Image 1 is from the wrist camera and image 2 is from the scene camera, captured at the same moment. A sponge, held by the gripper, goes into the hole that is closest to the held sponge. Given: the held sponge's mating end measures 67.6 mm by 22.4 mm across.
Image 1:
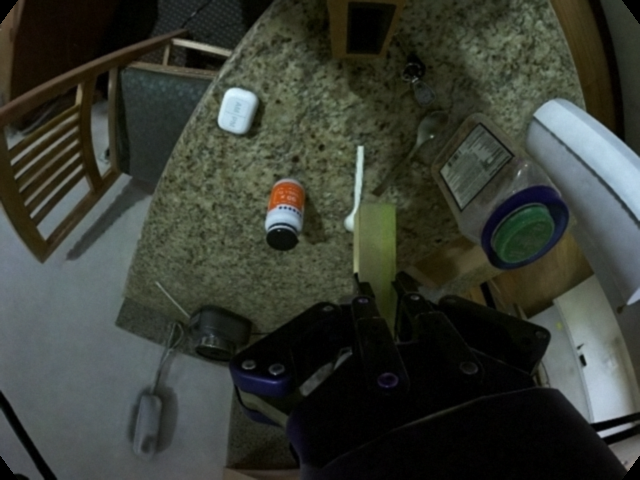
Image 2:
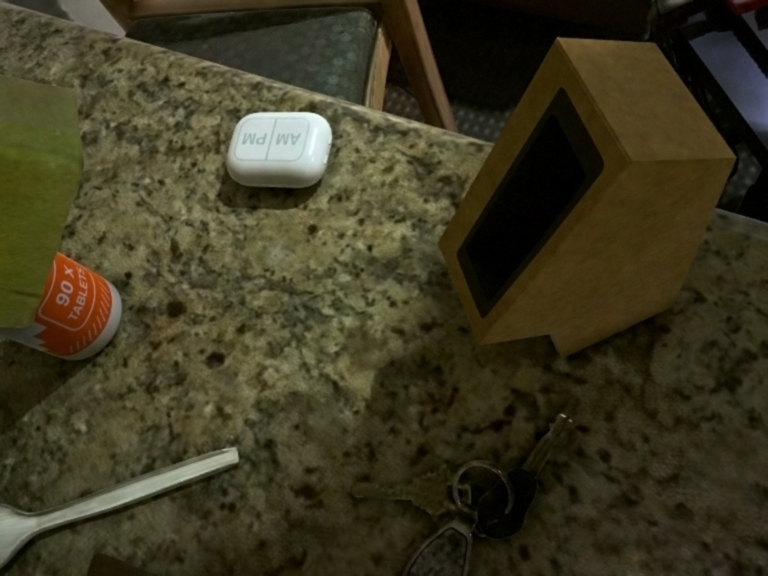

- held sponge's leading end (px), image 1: (371, 209)
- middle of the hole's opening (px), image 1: (367, 32)
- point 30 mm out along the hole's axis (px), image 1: (369, 65)
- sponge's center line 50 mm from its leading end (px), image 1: (371, 280)
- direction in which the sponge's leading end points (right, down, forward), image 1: [-0.01, -1.00, 0.02]
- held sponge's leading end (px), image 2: (55, 222)
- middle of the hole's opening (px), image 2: (517, 218)
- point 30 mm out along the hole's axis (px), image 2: (437, 223)
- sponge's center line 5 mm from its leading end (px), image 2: (32, 220)
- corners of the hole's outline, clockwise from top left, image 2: (552, 112), (588, 176), (488, 305), (464, 248)
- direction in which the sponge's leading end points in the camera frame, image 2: [0.80, 0.04, 0.59]
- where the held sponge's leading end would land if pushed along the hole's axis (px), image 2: (528, 196)
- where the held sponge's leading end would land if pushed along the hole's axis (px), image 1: (366, 26)
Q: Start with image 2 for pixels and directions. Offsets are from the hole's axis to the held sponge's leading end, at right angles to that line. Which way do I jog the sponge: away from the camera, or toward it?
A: away
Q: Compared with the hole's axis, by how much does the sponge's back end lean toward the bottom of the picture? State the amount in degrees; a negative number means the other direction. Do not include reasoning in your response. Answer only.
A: -9
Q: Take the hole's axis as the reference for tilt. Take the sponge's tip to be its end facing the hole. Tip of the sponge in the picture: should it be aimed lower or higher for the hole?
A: higher
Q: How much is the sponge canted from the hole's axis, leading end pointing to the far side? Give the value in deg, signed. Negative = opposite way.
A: 13
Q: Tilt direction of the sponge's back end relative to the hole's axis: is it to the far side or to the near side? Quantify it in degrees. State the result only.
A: near side, 13°
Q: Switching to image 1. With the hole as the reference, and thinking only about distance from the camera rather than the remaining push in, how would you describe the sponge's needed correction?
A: Further from the camera
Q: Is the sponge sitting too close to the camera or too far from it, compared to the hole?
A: Too close
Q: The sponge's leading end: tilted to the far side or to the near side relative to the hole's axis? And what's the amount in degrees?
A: far side, 16°
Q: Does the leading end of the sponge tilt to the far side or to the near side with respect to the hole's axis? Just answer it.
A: far side
